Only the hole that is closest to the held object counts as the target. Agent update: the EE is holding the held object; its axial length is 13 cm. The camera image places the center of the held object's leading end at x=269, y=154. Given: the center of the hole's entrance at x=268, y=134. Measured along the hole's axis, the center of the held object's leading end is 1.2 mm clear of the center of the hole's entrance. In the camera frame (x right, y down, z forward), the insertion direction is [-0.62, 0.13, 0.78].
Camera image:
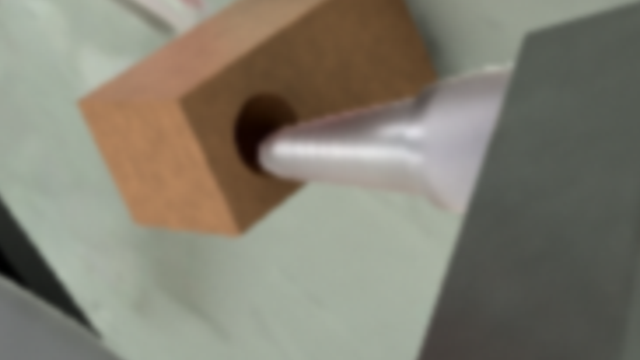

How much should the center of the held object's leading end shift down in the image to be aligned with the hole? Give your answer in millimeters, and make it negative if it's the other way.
-3.0

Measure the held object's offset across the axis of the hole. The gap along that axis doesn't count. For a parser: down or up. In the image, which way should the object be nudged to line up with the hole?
up

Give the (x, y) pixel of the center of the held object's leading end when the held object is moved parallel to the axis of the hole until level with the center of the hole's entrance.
x=264, y=154

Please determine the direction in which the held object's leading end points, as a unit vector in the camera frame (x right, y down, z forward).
[-0.71, 0.16, 0.69]

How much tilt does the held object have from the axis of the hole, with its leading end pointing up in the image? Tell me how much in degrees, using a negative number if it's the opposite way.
-2.6

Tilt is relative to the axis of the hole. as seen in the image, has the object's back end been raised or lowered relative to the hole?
it's been raised.

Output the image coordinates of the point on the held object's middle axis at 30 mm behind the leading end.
x=416, y=149

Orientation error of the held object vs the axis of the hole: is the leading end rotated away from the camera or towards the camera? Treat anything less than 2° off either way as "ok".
towards

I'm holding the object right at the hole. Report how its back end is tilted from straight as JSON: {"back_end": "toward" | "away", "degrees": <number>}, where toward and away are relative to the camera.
{"back_end": "away", "degrees": 7.1}

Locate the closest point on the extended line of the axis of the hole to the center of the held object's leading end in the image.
x=272, y=134
